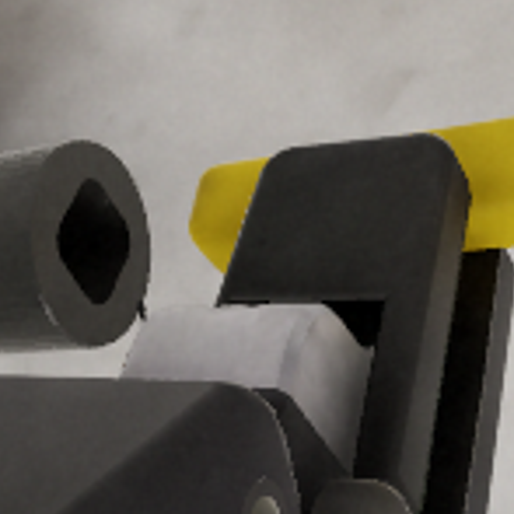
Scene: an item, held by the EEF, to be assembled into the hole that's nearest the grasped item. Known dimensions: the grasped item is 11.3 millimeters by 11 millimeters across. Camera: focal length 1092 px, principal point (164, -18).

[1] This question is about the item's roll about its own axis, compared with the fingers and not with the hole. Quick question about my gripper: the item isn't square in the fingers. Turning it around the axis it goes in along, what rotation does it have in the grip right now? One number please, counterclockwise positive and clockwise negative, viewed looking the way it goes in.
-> 6.3°
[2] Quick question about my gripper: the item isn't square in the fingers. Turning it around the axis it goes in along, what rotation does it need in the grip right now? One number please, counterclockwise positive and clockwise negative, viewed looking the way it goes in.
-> -6.3°
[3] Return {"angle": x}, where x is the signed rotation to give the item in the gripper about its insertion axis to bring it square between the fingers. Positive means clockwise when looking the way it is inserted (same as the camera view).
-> {"angle": 6.3}
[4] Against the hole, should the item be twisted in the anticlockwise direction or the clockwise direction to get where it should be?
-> clockwise
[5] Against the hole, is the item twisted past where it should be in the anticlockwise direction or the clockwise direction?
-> anticlockwise
